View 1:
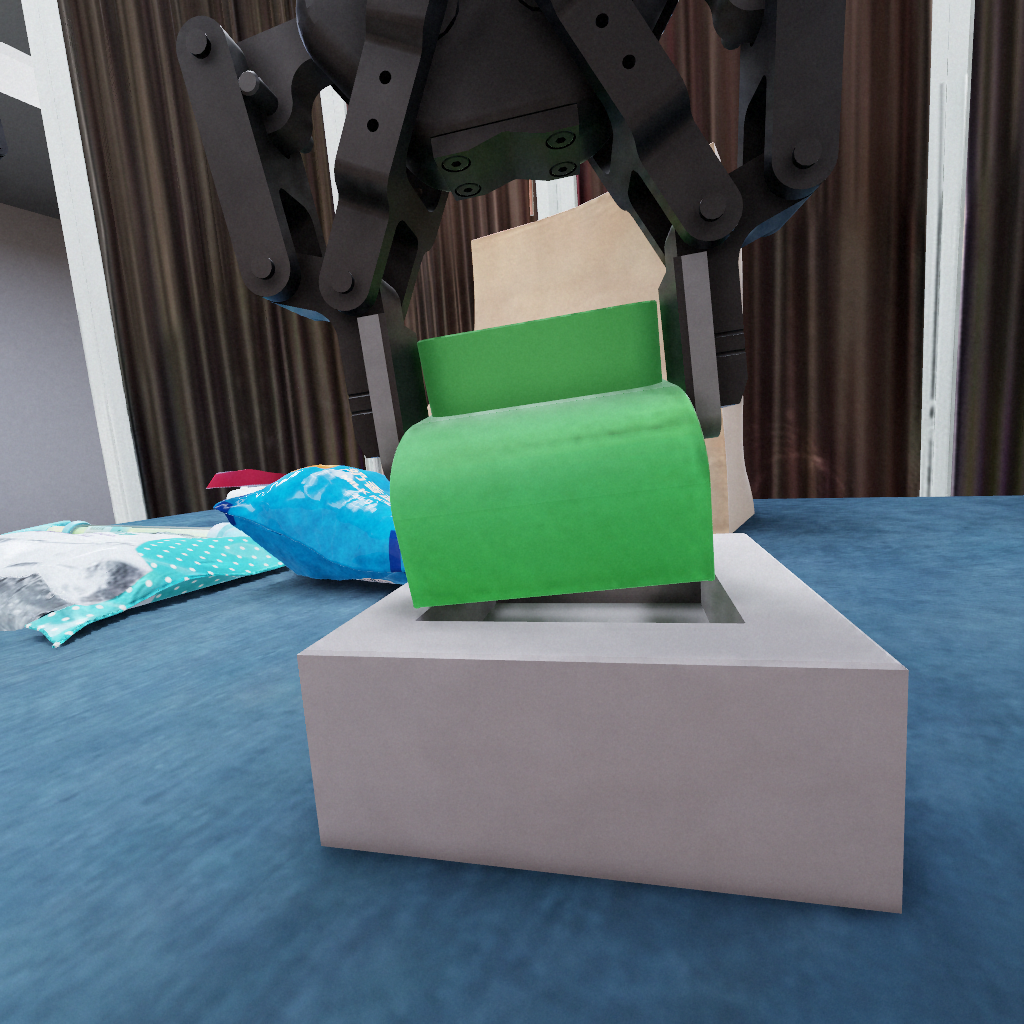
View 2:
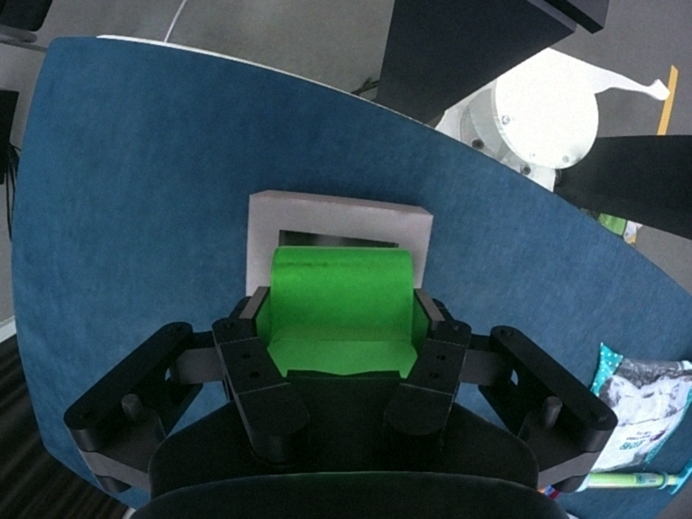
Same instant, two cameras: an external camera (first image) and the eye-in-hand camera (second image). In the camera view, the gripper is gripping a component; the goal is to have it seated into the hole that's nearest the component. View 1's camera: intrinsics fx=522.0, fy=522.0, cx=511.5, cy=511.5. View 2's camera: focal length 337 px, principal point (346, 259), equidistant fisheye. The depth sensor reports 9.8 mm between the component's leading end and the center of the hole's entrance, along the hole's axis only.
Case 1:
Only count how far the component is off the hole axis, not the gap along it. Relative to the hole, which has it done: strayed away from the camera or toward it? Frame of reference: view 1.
away

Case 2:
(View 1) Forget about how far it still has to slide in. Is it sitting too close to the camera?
No

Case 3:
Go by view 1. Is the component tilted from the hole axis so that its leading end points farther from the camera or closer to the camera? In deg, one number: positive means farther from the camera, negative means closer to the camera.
+11

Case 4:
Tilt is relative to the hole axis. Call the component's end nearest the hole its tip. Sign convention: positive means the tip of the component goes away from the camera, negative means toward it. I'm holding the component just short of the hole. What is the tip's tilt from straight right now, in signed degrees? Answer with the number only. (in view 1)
11

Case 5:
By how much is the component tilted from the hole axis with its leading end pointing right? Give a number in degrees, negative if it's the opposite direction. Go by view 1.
+4

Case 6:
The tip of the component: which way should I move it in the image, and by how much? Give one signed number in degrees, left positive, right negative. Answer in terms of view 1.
4°

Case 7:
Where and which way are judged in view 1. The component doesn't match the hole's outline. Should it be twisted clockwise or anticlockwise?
clockwise

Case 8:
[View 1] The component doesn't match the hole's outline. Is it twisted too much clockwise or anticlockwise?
anticlockwise
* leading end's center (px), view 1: (560, 540)
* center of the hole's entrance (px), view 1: (582, 578)
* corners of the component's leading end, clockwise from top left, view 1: (467, 515), (663, 491), (716, 581), (413, 609)
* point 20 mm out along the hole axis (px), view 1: (578, 501)
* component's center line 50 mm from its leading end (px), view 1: (533, 342)
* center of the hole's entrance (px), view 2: (332, 292)
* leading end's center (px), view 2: (340, 305)
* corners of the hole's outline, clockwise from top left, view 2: (279, 229), (399, 243), (381, 348), (274, 335)
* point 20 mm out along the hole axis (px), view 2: (329, 306)
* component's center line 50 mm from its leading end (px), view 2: (342, 332)
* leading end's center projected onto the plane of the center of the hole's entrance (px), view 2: (341, 298)
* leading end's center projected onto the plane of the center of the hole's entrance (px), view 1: (563, 576)
